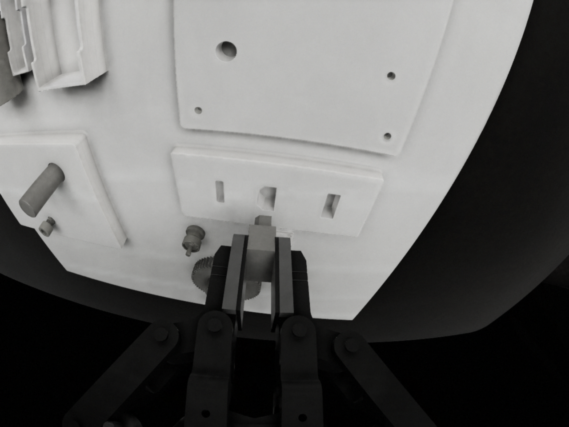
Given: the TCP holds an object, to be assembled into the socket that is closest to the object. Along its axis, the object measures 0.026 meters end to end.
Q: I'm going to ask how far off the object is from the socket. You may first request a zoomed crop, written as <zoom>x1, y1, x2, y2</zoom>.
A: <zoom>170, 140, 330, 300</zoom>
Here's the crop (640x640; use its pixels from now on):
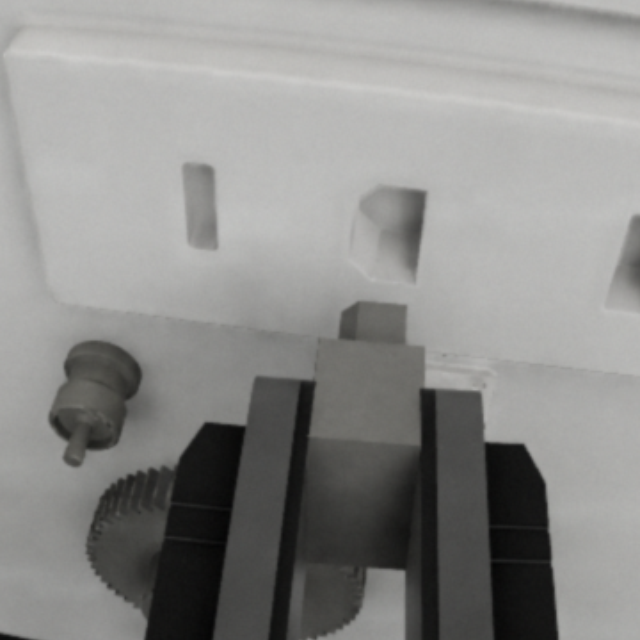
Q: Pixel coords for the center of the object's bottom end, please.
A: (370, 353)
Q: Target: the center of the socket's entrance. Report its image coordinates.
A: (386, 236)
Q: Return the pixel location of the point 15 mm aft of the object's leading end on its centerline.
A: (364, 437)
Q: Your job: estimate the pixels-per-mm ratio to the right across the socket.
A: 7.0
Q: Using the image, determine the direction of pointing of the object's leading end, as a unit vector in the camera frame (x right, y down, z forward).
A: [-0.02, -0.61, 0.79]
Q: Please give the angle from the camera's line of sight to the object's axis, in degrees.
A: 41
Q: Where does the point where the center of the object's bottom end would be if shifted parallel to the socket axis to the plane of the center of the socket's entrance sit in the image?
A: (389, 227)
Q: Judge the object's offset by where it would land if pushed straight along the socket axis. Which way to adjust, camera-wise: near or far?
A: Far.
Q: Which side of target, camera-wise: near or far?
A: Near.
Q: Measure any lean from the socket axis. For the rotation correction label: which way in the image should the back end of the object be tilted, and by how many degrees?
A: Left, 3°
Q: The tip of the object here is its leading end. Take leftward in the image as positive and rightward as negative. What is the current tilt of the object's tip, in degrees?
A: 3°
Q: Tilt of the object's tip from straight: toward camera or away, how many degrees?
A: Away, 9°
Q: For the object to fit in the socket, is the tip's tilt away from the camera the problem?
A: Yes
